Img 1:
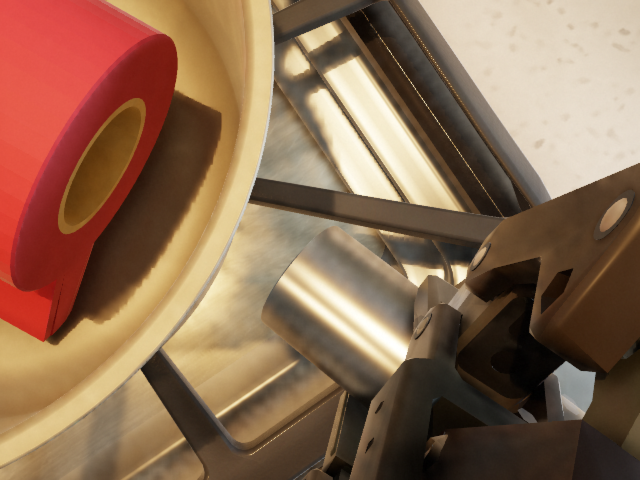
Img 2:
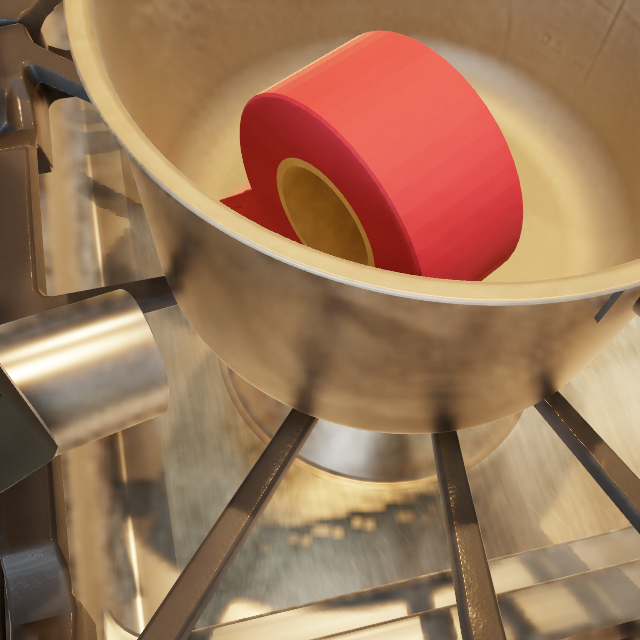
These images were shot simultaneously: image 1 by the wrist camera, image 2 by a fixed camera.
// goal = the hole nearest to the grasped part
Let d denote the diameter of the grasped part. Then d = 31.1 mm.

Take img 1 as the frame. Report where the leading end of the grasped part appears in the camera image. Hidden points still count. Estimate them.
[300, 274]

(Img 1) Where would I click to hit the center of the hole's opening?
[104, 166]

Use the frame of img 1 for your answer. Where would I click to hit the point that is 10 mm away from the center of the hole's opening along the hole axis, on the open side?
[138, 186]

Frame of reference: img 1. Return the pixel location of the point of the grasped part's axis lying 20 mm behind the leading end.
[361, 322]

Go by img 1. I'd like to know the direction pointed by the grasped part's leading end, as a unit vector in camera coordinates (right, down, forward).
[-0.77, -0.59, 0.24]

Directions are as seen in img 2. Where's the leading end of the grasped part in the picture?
[141, 351]

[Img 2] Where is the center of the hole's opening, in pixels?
[323, 225]

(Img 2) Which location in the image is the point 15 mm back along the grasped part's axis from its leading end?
[79, 373]

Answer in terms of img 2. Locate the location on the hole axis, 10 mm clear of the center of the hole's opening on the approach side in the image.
[294, 245]

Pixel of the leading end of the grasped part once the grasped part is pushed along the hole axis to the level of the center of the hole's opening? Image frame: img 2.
[324, 227]

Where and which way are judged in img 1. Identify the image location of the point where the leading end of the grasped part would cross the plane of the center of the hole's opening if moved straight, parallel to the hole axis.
[105, 165]

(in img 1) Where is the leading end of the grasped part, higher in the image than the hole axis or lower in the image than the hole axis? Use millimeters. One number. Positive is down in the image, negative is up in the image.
-0.5

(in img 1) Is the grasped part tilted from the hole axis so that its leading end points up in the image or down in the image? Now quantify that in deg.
9 degrees up

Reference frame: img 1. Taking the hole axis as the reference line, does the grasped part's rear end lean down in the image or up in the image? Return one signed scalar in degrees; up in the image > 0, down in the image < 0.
-9

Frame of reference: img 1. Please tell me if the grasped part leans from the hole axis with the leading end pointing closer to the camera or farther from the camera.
Farther

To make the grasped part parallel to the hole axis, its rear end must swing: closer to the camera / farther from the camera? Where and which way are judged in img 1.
Farther

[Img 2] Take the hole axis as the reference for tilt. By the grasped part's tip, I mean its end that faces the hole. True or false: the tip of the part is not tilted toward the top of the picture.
True

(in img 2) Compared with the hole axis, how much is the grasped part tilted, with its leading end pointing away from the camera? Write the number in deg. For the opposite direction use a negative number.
8
